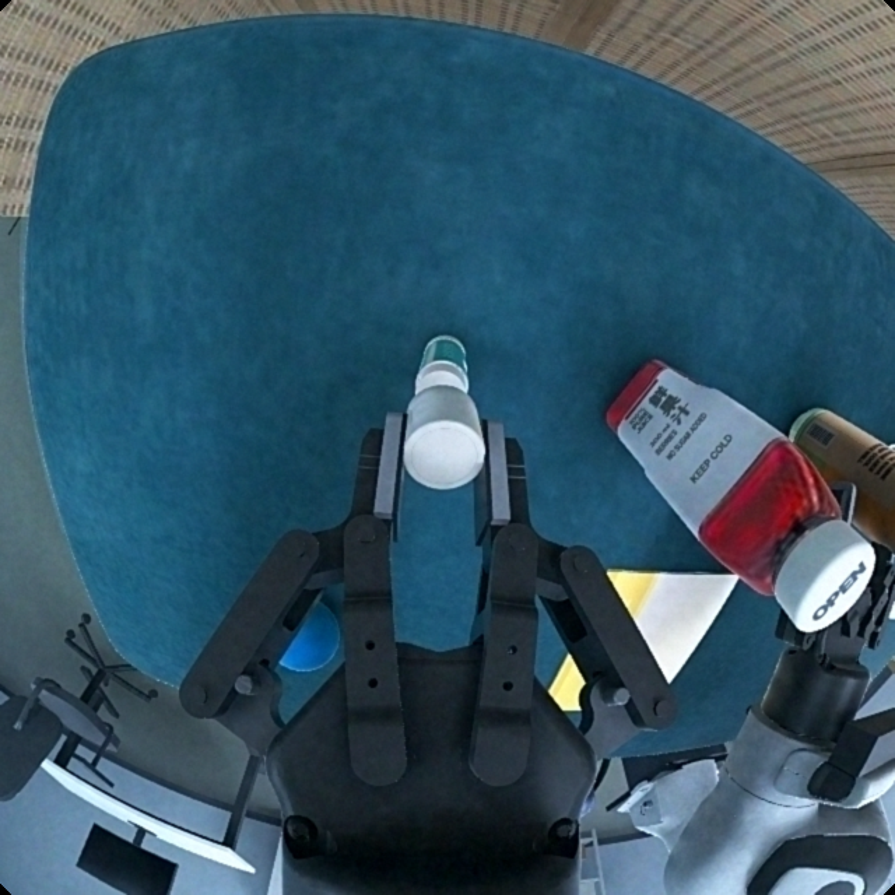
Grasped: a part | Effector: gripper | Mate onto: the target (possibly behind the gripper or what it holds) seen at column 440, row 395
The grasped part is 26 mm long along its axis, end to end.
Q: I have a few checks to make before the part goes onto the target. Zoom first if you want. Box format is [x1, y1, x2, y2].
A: [360, 340, 520, 500]
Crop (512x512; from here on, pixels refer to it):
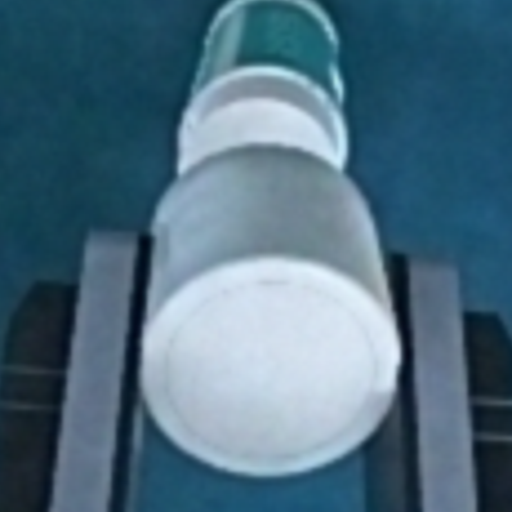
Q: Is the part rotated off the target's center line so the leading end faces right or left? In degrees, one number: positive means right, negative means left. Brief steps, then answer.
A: Leading end at (262, 245)
20 mm back along its center line: (268, 341)
If it were straight, that would be at (255, 316)
The difference has a component of 15.3 px right
At about 10.19 px/mm, that's 15.3 / 10.19 = 1.5 mm
Its tail end leans asin(1.5 / 20) = 4° that way, so its leading end points left
So: -4
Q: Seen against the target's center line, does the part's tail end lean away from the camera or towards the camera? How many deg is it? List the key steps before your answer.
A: If it were straight, the part would be seen about 20° from end-on
It's seen about 28° from end-on
Its tail end leans 28 - 20 = 8° away from the camera, so its leading end points towards the camera
So: 8 deg away
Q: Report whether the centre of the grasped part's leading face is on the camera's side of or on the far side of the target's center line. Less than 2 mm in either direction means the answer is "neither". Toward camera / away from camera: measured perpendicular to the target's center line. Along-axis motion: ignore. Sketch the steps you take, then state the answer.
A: Leading end at (262, 245), target at (259, 177)
Gap along the axis ≈ 34.4 mm
Pushed straight on, it lands at (270, 157)
Its miss has a component of 20.3 px towards the camera
Scale that way ≈ 7.06 px/mm
Offset = 20.3 / 7.06 = 2.9 mm
So: camera's side
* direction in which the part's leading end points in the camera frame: [-0.04, -0.53, 0.84]
